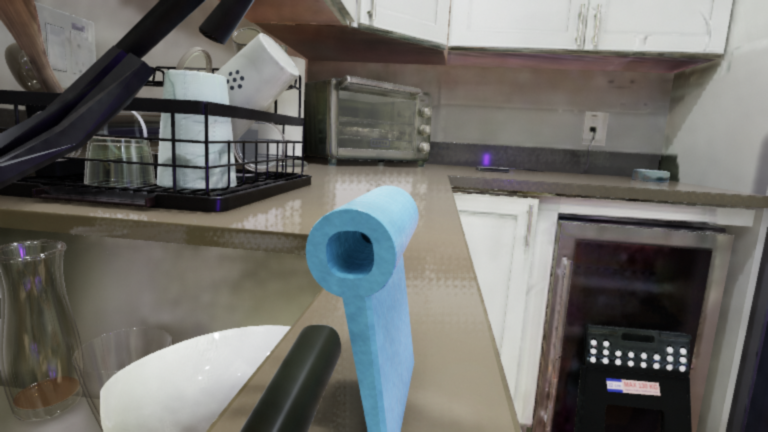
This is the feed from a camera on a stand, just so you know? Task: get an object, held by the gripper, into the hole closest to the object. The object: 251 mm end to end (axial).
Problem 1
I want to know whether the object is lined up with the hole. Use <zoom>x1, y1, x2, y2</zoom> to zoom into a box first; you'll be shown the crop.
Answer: <zoom>210, 162, 480, 432</zoom>
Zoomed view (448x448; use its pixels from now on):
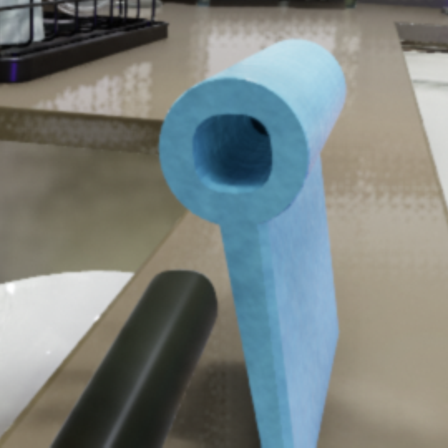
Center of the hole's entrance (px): (232, 153)
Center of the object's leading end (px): (187, 294)
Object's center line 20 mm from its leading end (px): (120, 423)
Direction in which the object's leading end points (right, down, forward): [0.16, -0.29, 0.94]
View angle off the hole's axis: 20°
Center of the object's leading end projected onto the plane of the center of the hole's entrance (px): (240, 217)
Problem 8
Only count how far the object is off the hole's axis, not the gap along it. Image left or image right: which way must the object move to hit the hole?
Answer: Image left
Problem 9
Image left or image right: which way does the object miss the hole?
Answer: Image right
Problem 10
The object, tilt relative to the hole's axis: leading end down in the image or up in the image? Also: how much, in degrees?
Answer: Up, 8°
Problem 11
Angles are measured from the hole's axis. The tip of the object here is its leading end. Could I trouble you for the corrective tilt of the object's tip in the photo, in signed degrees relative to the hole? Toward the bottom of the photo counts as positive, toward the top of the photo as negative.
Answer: +8°
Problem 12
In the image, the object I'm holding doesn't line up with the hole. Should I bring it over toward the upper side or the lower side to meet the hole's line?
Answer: upper
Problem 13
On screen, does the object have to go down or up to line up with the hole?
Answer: Up
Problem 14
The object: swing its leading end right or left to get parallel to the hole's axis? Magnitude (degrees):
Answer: 0°
